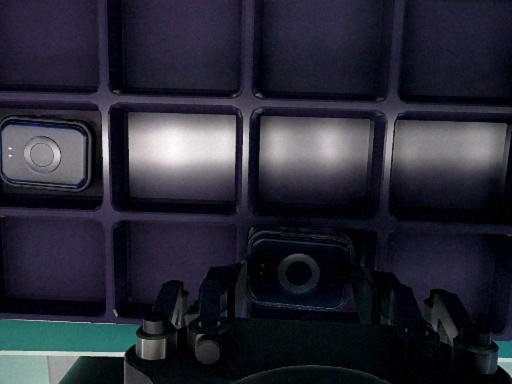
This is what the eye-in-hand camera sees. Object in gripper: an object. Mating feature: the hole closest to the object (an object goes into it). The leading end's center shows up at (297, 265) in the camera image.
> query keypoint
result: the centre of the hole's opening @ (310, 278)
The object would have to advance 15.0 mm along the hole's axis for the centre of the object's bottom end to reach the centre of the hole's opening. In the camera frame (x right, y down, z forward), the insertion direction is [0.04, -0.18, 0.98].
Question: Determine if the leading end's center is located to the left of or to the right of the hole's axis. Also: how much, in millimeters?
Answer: Left, 5.1 mm
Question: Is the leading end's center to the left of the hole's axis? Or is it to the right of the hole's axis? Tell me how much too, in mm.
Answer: Left, 5.1 mm
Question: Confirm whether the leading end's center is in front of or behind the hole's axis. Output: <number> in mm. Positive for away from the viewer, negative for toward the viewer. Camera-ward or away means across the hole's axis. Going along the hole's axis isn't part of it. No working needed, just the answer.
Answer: -13.4
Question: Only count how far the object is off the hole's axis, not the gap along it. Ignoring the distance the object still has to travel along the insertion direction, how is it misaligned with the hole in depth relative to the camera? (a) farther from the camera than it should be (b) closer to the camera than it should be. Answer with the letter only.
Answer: b
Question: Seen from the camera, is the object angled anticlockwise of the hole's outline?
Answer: No
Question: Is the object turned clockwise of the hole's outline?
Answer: Yes.
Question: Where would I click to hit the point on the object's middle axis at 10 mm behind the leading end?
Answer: (298, 273)
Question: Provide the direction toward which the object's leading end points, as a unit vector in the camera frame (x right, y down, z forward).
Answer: [0.05, -0.22, 0.97]
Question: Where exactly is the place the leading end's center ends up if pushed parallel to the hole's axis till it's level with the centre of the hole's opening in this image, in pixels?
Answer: (296, 255)
